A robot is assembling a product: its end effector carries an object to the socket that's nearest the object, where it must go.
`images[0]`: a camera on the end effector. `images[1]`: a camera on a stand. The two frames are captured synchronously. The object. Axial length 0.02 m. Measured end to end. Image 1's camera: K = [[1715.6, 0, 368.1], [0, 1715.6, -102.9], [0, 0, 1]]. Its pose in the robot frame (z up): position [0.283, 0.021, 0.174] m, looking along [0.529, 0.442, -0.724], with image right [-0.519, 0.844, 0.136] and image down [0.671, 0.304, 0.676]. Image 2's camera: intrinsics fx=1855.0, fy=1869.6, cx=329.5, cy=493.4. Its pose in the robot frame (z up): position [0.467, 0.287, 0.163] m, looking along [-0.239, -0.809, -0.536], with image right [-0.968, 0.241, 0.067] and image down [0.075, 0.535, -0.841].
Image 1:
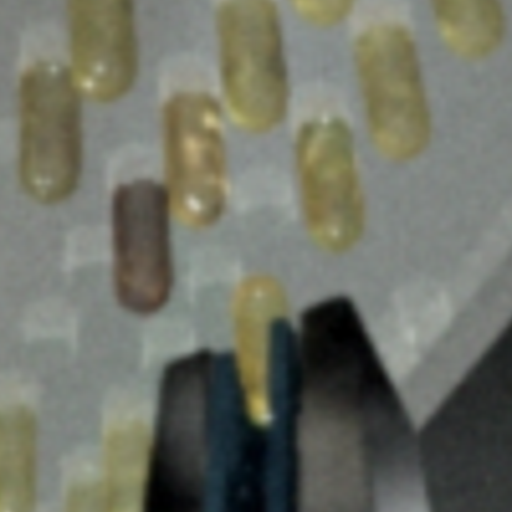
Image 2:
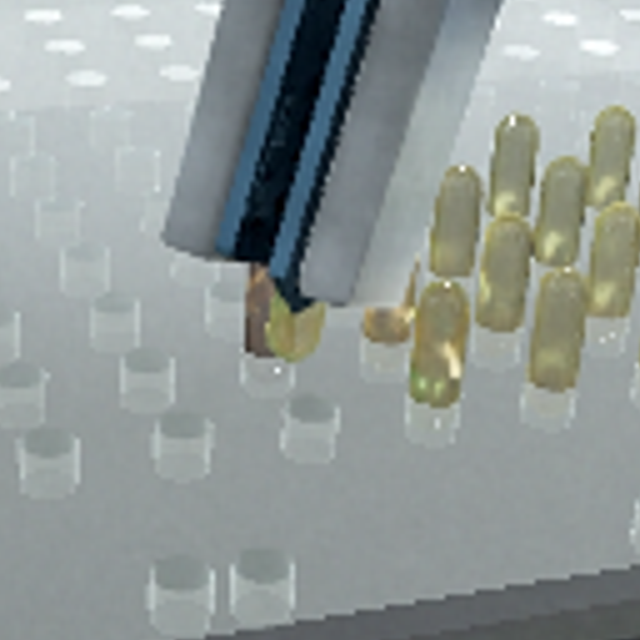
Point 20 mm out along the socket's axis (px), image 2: (322, 249)
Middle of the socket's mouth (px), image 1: (267, 220)
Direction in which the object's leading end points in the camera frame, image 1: [-0.15, -0.55, 0.82]
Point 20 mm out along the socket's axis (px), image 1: (285, 374)
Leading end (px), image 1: (256, 281)
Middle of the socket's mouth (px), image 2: (311, 408)
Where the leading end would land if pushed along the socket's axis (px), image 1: (251, 235)
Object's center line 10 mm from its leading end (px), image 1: (265, 350)
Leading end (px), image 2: (288, 359)

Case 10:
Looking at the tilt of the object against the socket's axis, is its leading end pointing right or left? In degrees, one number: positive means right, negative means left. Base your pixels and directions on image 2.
-7
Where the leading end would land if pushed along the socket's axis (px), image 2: (285, 408)
